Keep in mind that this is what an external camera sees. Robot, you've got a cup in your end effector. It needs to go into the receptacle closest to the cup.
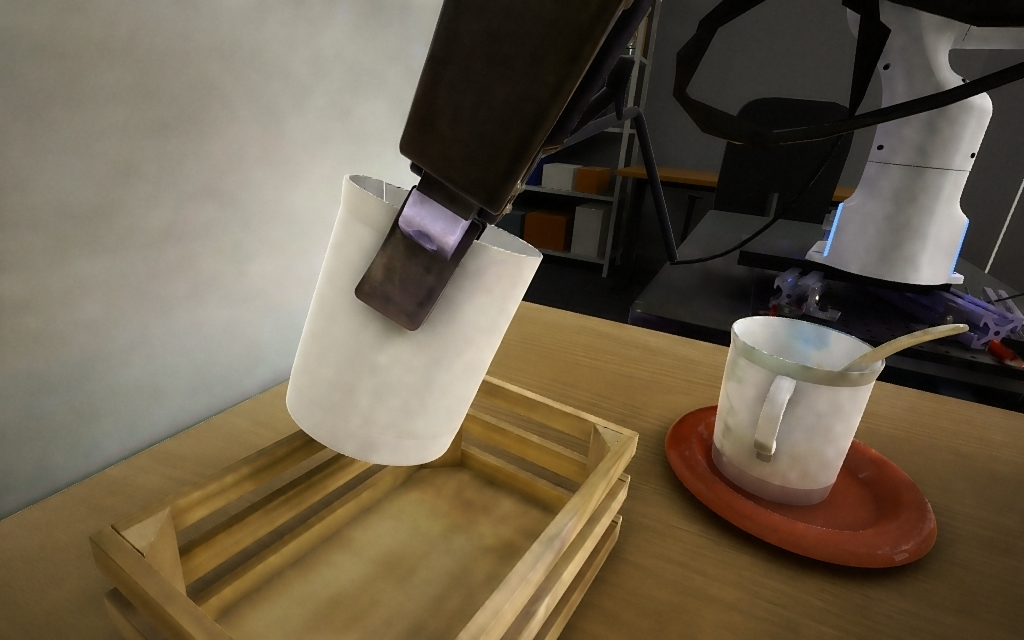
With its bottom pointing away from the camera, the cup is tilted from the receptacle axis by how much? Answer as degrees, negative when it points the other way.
-1.6
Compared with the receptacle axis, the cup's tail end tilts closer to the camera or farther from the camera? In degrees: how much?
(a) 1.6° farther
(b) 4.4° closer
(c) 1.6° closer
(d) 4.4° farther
a
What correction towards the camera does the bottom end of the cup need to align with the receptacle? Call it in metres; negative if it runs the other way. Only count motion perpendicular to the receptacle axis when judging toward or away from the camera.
0.0240
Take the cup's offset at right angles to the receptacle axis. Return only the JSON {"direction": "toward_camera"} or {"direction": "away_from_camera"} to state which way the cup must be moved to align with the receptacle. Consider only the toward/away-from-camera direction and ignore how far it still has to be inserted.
{"direction": "toward_camera"}
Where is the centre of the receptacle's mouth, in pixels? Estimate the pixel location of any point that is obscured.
(419, 474)
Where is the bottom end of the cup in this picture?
(372, 414)
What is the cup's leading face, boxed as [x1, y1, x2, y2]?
[285, 372, 450, 467]
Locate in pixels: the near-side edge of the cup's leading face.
(369, 463)
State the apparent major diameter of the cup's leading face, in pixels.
171 px
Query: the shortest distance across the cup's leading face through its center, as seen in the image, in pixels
84 px
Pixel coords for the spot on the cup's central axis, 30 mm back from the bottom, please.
(398, 346)
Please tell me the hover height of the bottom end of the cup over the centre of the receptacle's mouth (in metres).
0.0109 m
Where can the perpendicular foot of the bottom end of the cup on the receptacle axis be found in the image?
(420, 448)
